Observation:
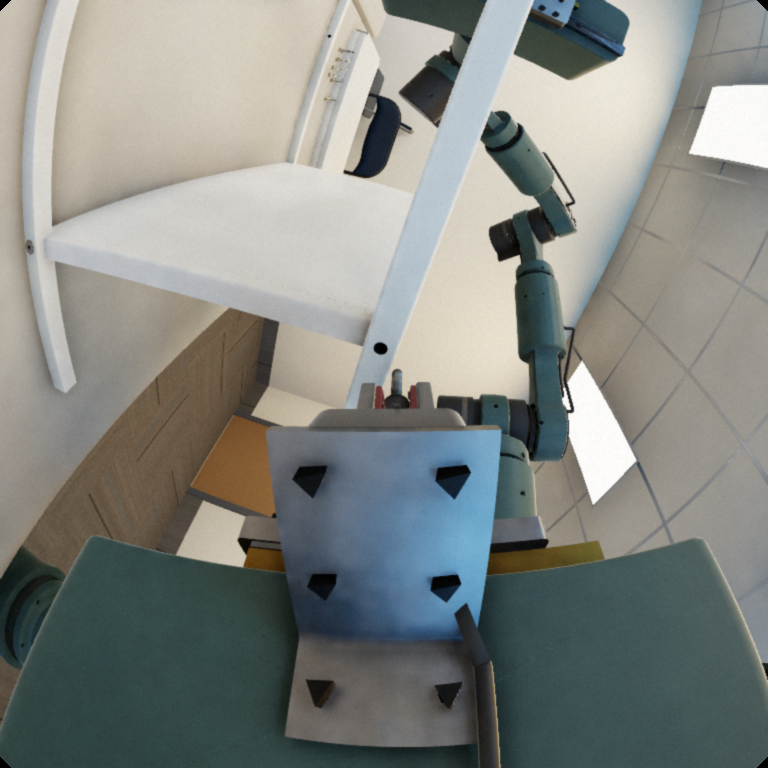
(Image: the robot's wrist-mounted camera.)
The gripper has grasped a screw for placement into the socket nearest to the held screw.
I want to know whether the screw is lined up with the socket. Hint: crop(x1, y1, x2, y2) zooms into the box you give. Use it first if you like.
crop(320, 300, 450, 430)
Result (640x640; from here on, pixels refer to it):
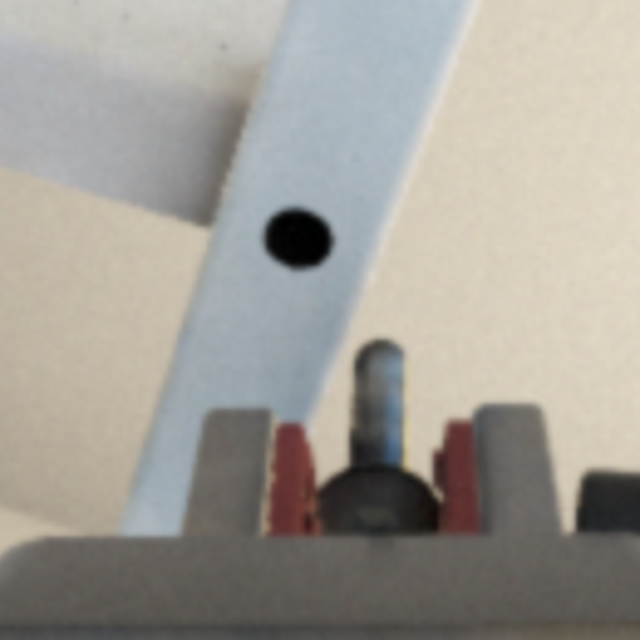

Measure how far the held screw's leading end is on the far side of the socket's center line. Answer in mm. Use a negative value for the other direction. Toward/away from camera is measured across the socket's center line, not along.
+6

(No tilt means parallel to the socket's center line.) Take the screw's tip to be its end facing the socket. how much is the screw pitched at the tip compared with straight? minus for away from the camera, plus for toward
-5°

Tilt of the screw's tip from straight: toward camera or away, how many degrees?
Away, 5°

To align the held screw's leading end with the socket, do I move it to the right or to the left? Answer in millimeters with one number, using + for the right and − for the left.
-9

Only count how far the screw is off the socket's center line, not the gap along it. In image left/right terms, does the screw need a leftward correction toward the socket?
Yes

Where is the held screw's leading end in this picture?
(380, 359)

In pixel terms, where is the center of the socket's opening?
(297, 239)

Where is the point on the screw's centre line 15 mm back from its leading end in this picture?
(378, 449)

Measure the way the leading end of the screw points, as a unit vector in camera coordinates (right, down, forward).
[0.05, -0.51, 0.86]

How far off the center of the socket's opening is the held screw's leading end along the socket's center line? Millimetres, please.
7 mm

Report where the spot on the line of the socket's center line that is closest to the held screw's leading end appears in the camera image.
(288, 279)

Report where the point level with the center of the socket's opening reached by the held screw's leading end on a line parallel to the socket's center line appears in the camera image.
(387, 317)
